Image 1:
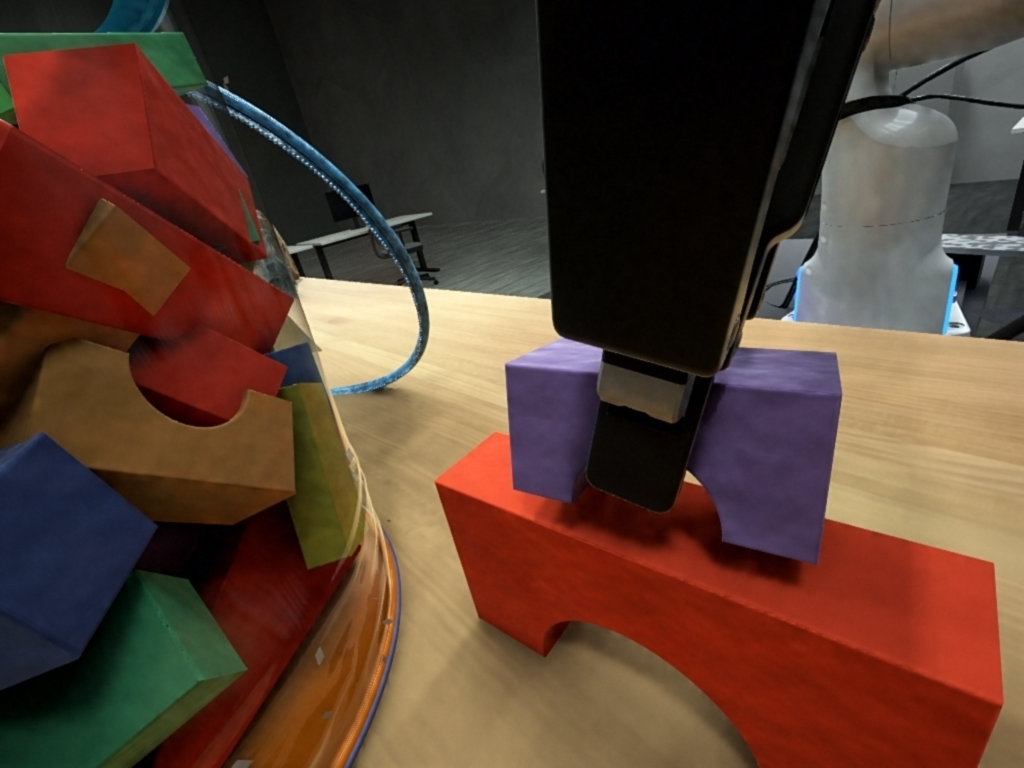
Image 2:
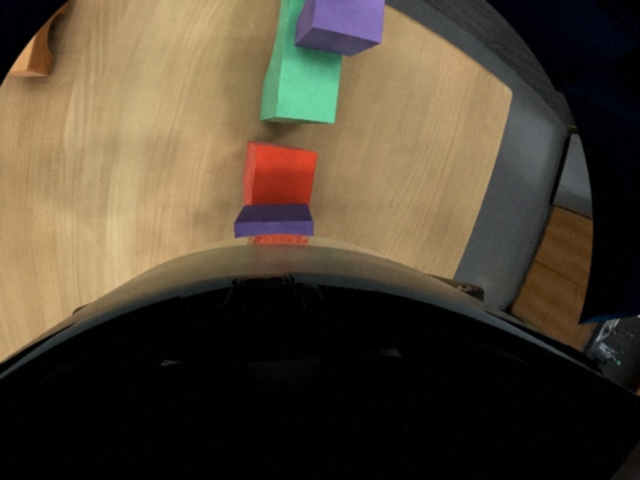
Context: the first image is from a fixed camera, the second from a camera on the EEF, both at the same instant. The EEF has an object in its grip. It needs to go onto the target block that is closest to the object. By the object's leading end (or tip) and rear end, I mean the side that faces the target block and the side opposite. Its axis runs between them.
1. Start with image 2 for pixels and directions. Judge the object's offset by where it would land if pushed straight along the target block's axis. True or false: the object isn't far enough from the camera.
True

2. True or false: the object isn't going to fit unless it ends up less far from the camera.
False

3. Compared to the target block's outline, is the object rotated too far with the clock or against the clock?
against

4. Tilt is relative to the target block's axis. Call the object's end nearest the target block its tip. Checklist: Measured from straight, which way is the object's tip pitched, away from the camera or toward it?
The tip is pitched 6° away from the camera.

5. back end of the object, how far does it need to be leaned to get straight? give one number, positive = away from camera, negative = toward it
+6°

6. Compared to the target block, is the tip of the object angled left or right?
Right.

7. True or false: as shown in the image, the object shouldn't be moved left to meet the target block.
False

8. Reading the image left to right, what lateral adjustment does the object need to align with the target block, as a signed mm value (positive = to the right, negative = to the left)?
-2.6 mm
